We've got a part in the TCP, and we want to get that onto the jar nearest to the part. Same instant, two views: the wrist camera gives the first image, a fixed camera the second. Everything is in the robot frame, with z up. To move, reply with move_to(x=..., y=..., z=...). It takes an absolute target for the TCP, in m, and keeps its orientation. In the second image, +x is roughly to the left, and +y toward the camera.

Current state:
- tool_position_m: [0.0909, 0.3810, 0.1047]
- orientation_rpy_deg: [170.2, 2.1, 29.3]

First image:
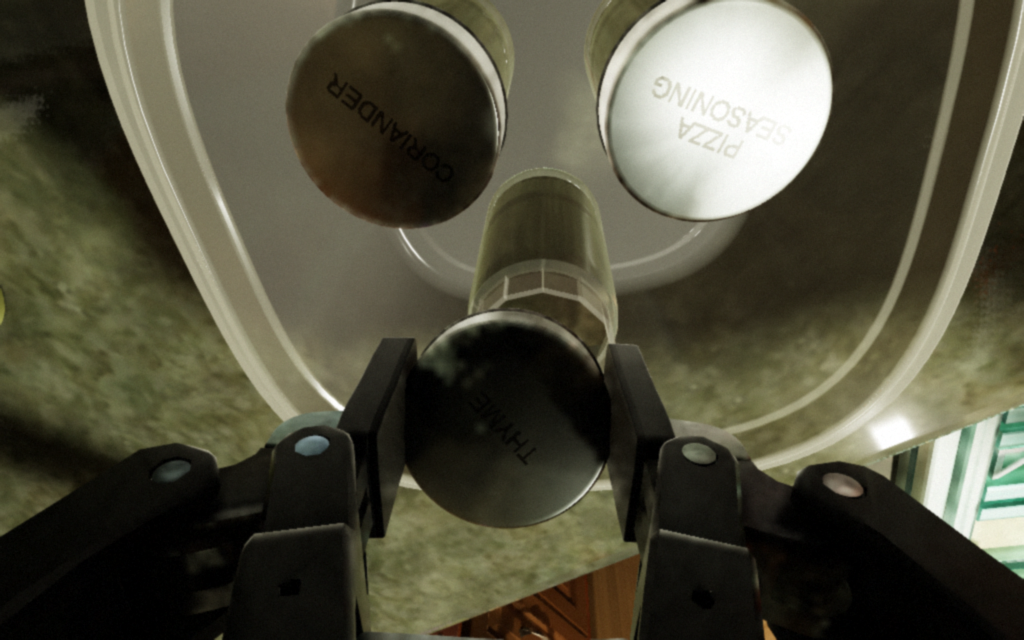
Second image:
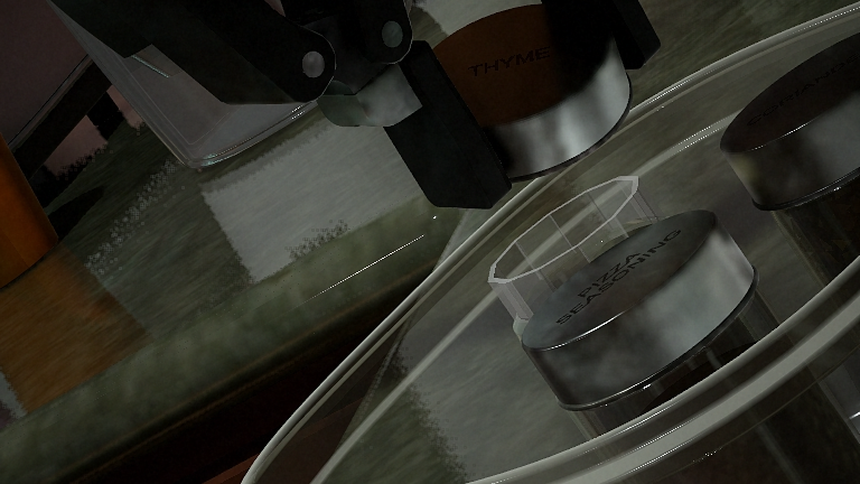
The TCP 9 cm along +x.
move_to(x=0.1809, y=0.3810, z=0.1047)
